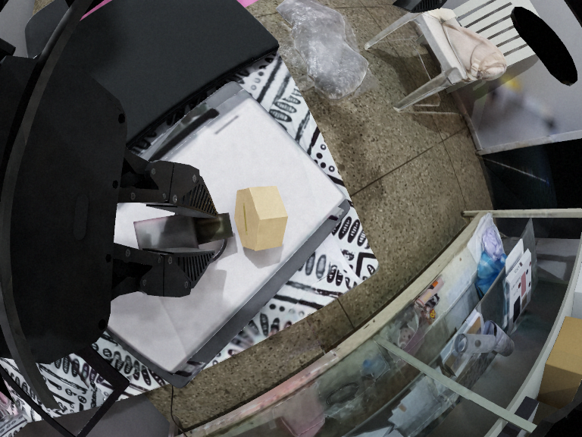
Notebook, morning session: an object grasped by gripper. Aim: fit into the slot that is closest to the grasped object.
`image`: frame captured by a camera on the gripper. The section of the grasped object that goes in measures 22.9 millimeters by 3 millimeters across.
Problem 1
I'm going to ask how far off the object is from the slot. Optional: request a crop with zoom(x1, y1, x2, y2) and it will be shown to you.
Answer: zoom(130, 160, 260, 290)
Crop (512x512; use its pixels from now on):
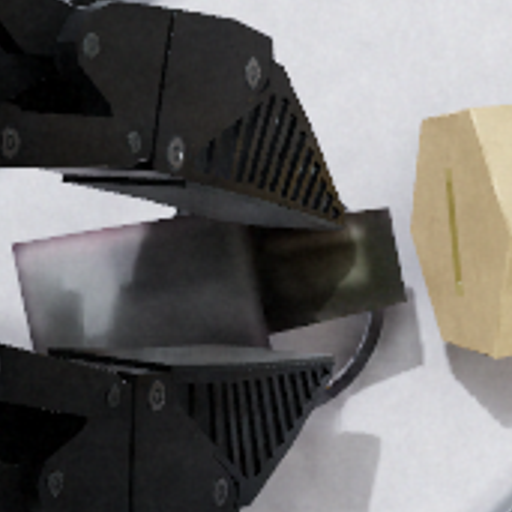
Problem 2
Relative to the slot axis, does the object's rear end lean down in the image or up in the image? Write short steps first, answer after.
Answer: Leading end at (398, 253)
50 mm back along its center line: (191, 294)
If it were straight, that would be at (184, 280)
The difference has a component of 14.4 px down in the image
At about 4.71 px/mm, that's 14.4 / 4.71 = 3.1 mm
Its rear end leans asin(3.1 / 50) = 4° that way, so its leading end points up in the image
Answer: Down
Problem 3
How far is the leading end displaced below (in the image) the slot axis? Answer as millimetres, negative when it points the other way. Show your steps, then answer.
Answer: Leading end at (398, 253), slot at (453, 232)
Gap along the axis ≈ 12.2 mm
Pushed straight in, it lands at (447, 247)
Its miss has a component of 14.4 px down in the image
Scale that way ≈ 4.29 px/mm
Offset = 14.4 / 4.29 = 3.4 mm
Answer: 3.4
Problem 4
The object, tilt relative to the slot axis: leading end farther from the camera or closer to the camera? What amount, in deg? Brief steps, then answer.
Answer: If it were straight, the object would be seen about 72° from end-on
It's seen about 65° from end-on
Its rear end leans 72 - 65 = 7° closer to the camera, so its leading end points farther from the camera
Answer: Farther, 7°
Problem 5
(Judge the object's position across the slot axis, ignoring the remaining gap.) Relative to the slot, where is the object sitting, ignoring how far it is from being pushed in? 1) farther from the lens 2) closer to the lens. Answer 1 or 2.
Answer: 1
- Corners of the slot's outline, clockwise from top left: (446, 181), (452, 181), (461, 283), (455, 282)
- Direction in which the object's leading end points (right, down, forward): [0.77, -0.16, 0.62]
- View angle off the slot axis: 69°
